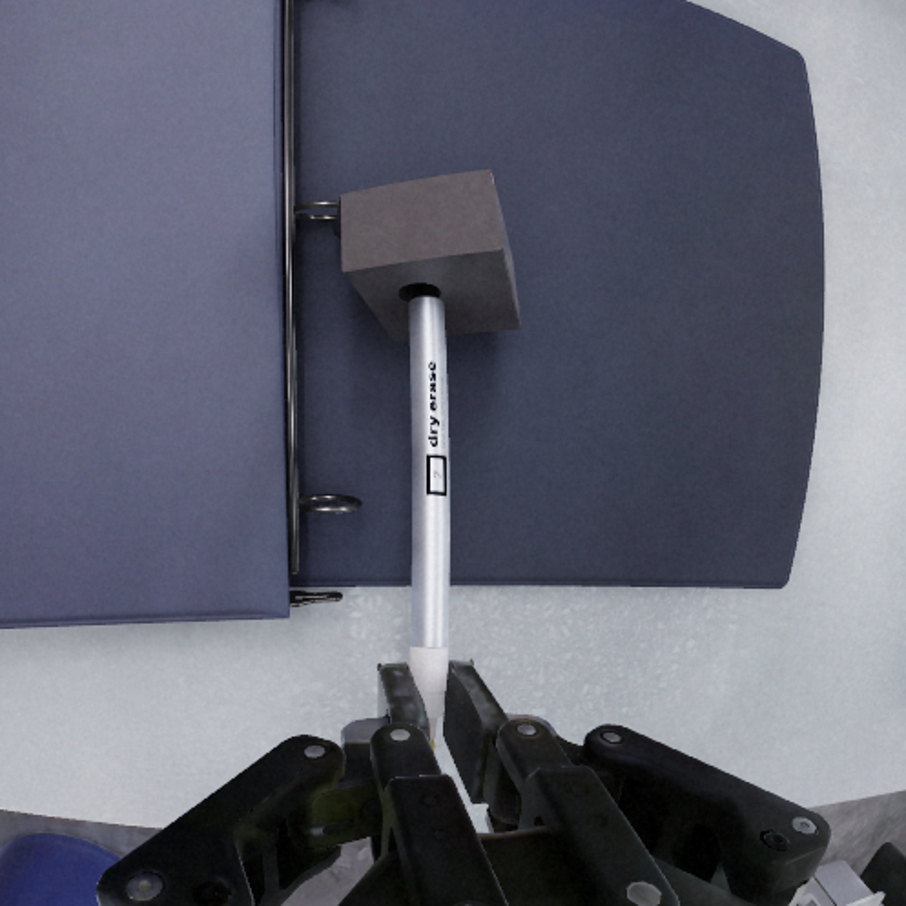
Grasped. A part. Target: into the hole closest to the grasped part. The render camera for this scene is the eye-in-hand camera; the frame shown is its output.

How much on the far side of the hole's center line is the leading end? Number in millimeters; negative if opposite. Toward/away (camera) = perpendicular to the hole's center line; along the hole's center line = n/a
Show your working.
Leading end at x=426, y=302, hole at x=419, y=293
Gap along the axis ≈ 0.8 mm
Pushed straight in, it lands at x=425, y=300
Its miss has a component of 7.0 px to the far side
Scale that way ≈ 1.62 px/mm
Offset = 7.0 / 1.62 = 4.3 mm
Final answer: 4.3
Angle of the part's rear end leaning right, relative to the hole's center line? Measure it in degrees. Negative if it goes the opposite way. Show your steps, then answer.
Leading end at x=426, y=302
50 mm back along its center line: x=430, y=464
If it were straight, that would be at x=433, y=463
The difference has a component of 3.3 px left
At about 3.65 px/mm, that's 3.3 / 3.65 = 0.9 mm
Its rear end leans asin(0.9 / 50) = 1° that way, so its leading end points right
Final answer: -1
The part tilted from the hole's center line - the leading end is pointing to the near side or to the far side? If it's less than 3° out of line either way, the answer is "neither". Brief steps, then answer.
Leading end at x=426, y=302
50 mm back along its center line: x=430, y=464
If it were straight, that would be at x=433, y=463
The difference has a component of 1.1 px to the far side
At about 0.86 px/mm, that's 1.1 / 0.86 = 1.3 mm
Its rear end leans asin(1.3 / 50) = 1° that way, so its leading end points to the near side
Final answer: neither
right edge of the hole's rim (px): x=440, y=292
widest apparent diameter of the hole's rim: 43 px
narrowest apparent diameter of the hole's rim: 20 px
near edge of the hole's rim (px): x=418, y=282
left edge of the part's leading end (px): x=408, y=302
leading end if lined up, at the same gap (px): x=419, y=295
